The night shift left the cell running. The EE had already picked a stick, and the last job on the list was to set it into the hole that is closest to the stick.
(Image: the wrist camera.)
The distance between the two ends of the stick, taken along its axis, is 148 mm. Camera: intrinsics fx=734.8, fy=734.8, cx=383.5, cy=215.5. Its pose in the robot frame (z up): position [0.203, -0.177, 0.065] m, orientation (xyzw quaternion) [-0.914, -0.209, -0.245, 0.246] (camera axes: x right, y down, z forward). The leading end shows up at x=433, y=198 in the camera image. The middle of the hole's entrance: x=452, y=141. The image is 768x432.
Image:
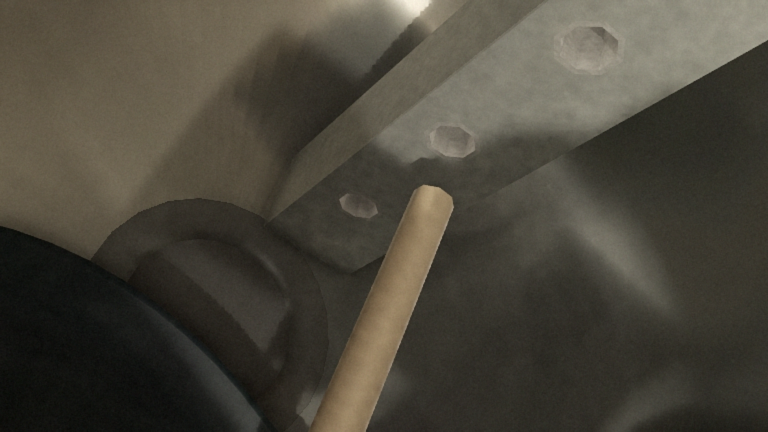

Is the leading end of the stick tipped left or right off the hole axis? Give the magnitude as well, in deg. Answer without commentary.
Right, 5 deg

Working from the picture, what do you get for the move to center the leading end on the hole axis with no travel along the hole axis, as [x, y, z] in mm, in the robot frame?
[2.8, 0.0, -3.9]

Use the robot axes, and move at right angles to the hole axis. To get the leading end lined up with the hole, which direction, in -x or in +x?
+x

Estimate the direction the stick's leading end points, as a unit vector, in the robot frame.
[0.07, 1.00, 0.06]

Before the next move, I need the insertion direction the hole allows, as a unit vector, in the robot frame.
[0.00, 1.00, 0.00]

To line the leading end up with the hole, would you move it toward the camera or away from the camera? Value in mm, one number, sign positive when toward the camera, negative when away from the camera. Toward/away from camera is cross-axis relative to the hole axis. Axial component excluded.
-4.8

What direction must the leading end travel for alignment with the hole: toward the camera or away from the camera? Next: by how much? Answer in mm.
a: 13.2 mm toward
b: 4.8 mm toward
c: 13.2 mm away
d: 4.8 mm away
d
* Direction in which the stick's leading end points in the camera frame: [0.35, -0.77, 0.53]
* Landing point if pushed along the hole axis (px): x=453, y=130
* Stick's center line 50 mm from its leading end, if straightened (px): x=382, y=378
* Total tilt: 5 deg
